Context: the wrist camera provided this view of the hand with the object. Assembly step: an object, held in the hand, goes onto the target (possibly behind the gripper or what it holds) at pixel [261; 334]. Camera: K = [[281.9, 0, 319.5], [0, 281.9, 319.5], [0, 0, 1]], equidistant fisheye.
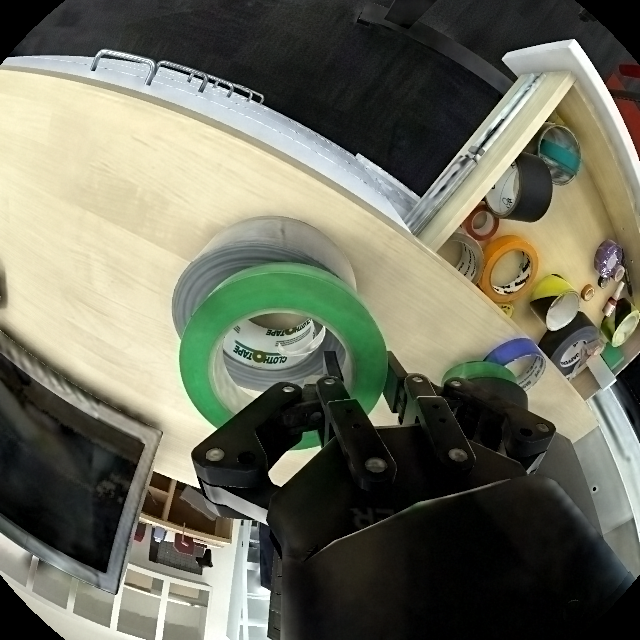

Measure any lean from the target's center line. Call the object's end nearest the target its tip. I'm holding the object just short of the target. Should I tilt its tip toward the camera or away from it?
Toward the camera.
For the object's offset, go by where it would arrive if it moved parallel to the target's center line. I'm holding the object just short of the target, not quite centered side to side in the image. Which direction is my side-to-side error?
Rightward.
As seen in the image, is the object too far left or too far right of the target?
Too far right
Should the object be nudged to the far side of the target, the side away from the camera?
Yes
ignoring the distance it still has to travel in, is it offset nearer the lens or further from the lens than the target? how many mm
nearer the lens, 10.9 mm
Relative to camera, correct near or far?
Far
